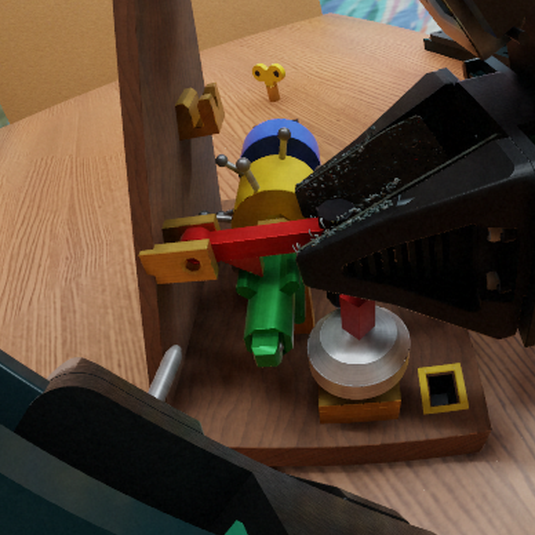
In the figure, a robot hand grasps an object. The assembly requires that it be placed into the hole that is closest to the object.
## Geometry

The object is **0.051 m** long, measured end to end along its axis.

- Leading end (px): [177, 347]
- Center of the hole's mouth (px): [192, 266]
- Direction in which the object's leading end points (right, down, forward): [0.33, -0.57, 0.75]
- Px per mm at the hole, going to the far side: 1.9
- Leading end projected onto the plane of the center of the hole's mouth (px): [195, 281]
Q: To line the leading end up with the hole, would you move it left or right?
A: Left
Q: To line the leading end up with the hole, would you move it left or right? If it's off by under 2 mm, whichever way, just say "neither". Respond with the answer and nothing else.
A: Left
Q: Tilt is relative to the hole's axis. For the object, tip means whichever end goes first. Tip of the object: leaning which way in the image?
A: Right
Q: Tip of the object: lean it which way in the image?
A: Left
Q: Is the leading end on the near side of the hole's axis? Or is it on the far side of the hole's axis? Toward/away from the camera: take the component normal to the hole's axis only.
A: Far side
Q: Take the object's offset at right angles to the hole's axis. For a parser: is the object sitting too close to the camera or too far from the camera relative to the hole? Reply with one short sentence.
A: It is too far from the camera.
